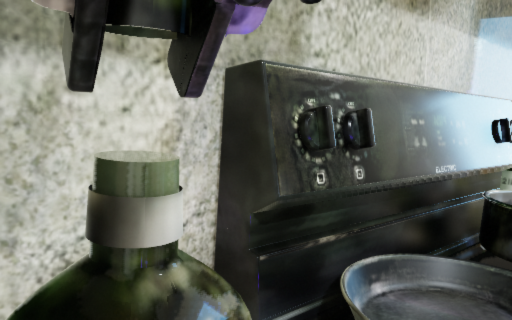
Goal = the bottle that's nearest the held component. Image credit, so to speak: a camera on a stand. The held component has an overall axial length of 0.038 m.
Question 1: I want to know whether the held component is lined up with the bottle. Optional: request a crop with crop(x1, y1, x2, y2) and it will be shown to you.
crop(40, 0, 290, 250)
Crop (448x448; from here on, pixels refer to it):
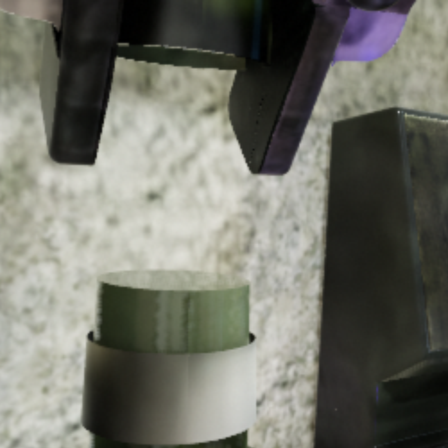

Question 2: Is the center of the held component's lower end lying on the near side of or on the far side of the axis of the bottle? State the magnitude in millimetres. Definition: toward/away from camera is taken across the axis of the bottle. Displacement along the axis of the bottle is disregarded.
Hard to tell from this view: somewhere between 7.0 mm to the near side and 4.0 mm to the far side. I'd look again from closer, or from another side.

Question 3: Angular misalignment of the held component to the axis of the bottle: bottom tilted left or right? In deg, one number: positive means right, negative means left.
0

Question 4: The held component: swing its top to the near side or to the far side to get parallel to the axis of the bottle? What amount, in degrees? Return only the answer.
1° to the far side

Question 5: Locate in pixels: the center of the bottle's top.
[175, 279]

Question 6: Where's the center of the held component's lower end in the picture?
[182, 58]

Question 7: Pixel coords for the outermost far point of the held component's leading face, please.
[182, 67]

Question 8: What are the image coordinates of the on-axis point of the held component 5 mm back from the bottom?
[183, 28]

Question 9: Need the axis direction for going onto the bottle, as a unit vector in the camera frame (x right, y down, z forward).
[-0.07, 0.99, 0.14]

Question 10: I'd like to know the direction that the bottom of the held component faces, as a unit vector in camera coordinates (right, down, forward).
[-0.07, 0.98, 0.16]

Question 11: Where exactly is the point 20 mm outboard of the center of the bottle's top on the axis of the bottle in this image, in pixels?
[178, 169]

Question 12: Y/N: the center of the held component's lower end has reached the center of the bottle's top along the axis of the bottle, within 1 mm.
No

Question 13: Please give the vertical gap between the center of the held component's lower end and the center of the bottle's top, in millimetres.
39.3

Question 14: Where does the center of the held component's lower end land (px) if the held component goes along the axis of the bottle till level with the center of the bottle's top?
[175, 280]
